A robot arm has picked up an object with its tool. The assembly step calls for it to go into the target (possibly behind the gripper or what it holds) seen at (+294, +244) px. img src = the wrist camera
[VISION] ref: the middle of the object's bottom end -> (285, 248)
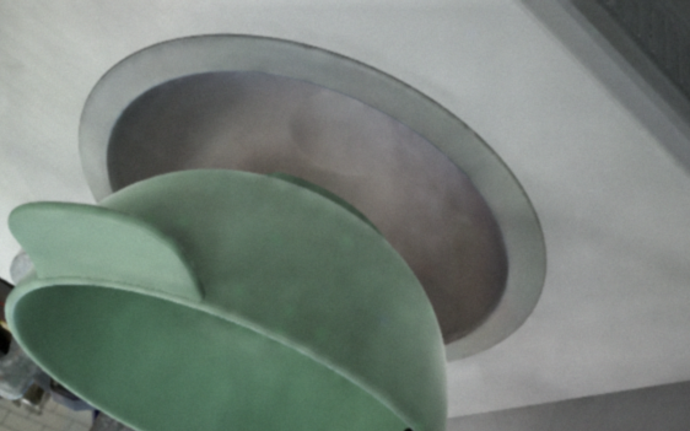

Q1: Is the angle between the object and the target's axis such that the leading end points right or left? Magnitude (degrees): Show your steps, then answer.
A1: Leading end at (285, 248)
50 mm back along its center line: (225, 393)
If it were straight, that would be at (222, 390)
The difference has a component of 3.5 px right
At about 3.7 px/mm, that's 3.5 / 3.7 = 0.9 mm
Its tail end leans asin(0.9 / 50) = 1° that way, so its leading end points left
So: 1° left
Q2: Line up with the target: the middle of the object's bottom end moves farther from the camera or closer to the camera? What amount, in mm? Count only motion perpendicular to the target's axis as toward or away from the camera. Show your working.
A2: Leading end at (285, 248), target at (294, 244)
Gap along the axis ≈ 14.0 mm
Pushed straight in, it lands at (299, 216)
Its miss has a component of 27.8 px closer to the camera
Scale that way ≈ 1.69 px/mm
Offset = 27.8 / 1.69 = 16.4 mm
So: 16.4 mm farther
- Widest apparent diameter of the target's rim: 424 px
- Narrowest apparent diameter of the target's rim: 242 px
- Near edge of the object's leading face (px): (314, 181)
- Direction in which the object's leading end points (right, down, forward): [0.31, -0.78, 0.55]
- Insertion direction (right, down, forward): [0.32, -0.76, 0.56]
